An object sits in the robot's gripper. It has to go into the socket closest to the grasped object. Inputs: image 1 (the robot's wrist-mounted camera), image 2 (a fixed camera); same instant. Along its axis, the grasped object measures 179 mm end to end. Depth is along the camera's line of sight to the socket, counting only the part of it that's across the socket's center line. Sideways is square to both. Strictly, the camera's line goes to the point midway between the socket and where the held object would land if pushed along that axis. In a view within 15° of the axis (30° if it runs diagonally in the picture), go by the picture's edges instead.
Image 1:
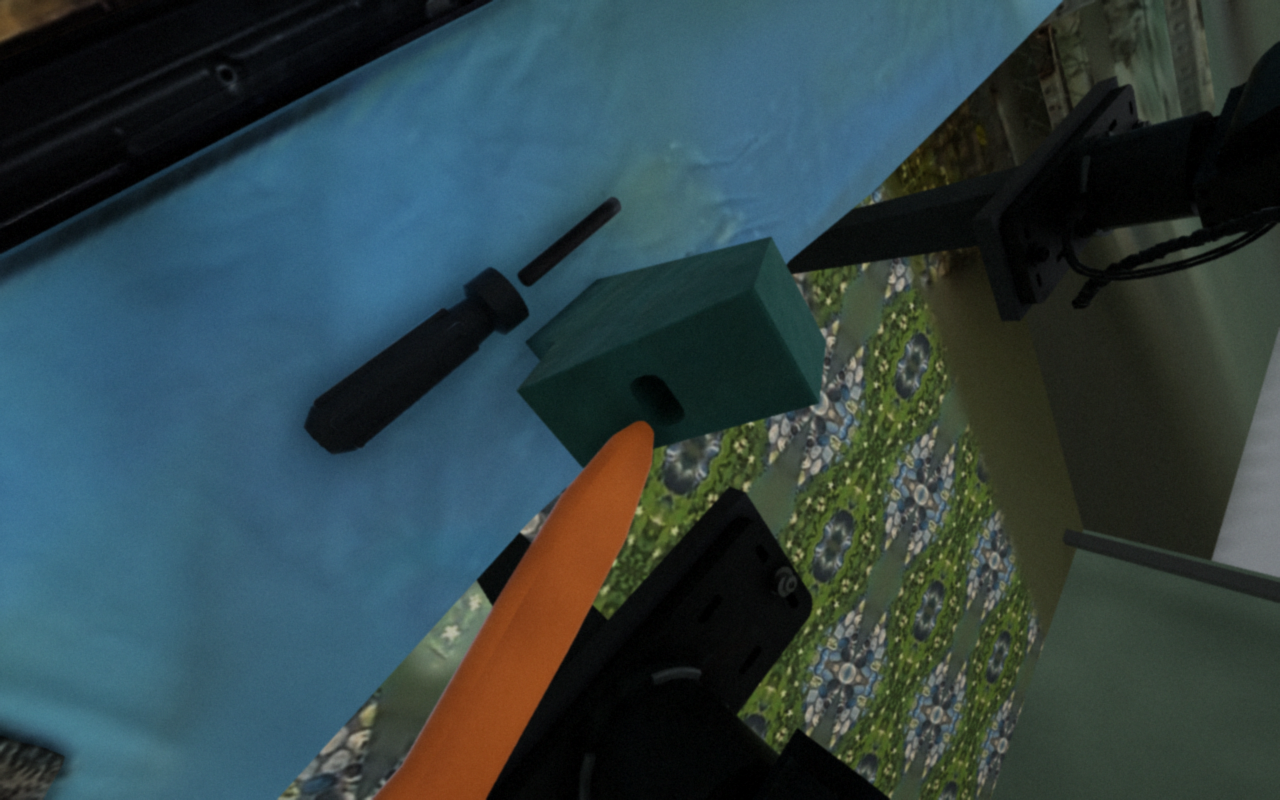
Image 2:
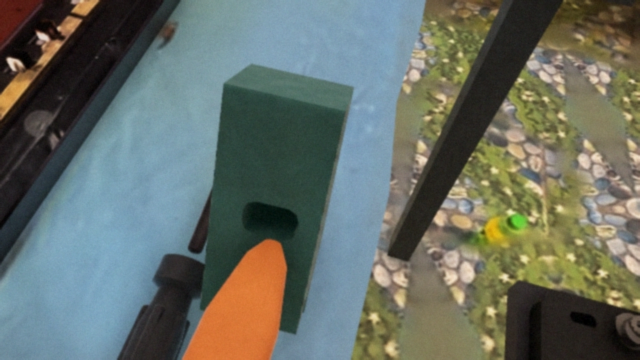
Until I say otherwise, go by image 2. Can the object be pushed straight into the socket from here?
No. Swing the object's back end 5 degrees towards the camera, pivoting on its leading end. Move the object 3.6 mm left and 3.3 mm towards the camera. Then slide it straight in.
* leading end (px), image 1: (643, 429)
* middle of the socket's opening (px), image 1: (657, 401)
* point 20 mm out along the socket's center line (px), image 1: (631, 455)
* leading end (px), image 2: (272, 247)
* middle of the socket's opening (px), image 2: (269, 221)
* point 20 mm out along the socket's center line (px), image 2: (250, 260)
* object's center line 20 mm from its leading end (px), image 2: (251, 298)
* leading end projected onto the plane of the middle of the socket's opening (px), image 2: (277, 235)
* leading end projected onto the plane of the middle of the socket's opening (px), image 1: (650, 413)
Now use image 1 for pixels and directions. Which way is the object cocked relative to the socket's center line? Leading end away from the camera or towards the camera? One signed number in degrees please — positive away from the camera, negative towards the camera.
-5
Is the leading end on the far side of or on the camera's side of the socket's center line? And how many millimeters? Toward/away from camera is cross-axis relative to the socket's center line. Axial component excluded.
4.9 mm to the far side
